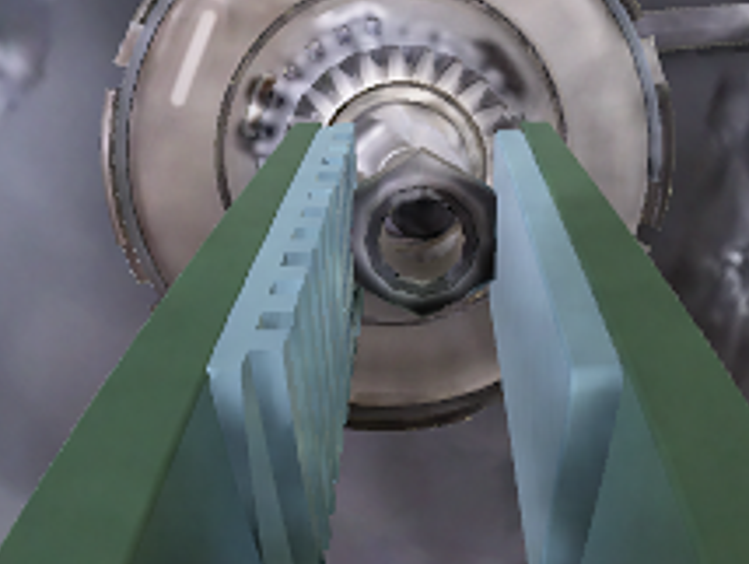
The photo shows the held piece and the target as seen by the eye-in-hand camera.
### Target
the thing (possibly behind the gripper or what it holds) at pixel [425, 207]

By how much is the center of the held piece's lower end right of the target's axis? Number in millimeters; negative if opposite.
-0.5

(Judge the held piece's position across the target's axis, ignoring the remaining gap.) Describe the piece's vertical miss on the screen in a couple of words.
Too far down

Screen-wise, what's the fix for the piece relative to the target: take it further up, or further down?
Take it further up on the screen.

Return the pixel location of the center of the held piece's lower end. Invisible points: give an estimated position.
x=422, y=225

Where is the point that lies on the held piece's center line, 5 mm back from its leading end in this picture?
x=421, y=234

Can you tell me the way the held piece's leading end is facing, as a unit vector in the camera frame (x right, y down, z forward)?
[0.01, -0.21, 0.98]

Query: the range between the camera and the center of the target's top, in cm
8.3 cm

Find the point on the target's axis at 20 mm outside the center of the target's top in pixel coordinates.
x=449, y=245

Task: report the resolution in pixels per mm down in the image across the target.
7.9

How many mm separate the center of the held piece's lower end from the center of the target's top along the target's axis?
Hard to tell when looking along the axis: probably 0 to 3 mm. A look from the side would help.

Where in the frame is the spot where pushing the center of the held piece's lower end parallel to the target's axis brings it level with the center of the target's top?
x=421, y=223

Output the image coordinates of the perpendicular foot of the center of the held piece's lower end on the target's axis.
x=426, y=209

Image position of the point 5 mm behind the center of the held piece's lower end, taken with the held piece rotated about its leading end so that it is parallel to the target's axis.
x=426, y=234
